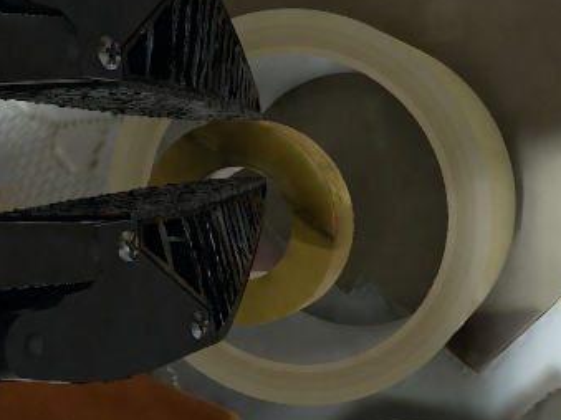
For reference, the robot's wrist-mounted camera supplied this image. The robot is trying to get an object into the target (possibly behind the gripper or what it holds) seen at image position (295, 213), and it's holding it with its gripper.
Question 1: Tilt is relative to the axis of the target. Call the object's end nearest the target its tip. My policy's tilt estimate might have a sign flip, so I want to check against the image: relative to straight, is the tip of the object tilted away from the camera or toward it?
The tip is tilted toward the camera.

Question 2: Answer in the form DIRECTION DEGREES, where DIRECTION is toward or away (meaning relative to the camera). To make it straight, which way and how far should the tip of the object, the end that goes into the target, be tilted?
away 2.9

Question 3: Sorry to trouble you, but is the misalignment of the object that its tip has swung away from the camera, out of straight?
No

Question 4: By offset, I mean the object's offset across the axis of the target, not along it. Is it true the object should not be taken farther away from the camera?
Yes

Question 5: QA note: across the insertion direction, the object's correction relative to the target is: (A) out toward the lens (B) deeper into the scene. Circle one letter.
A
